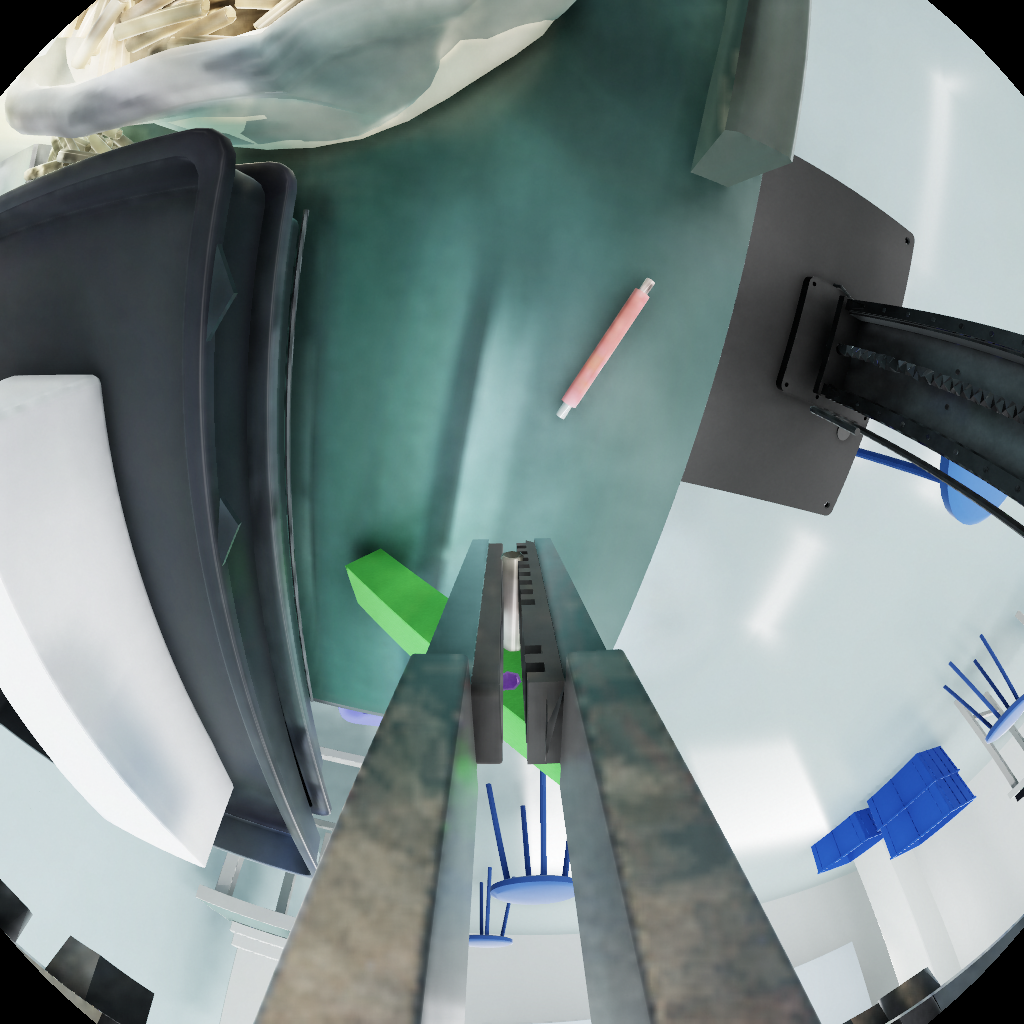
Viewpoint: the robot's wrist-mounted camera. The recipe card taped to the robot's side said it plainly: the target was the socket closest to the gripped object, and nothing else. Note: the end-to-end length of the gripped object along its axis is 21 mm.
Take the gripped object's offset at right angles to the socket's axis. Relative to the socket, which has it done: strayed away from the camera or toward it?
toward
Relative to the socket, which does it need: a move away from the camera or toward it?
away
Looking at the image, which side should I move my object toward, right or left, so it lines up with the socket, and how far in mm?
Left, 2 mm
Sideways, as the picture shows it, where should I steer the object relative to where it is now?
Further left
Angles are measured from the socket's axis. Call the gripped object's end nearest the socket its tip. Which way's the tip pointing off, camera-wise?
Toward the camera.
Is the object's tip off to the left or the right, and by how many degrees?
The left, 6°
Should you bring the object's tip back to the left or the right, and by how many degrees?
The right, 6°
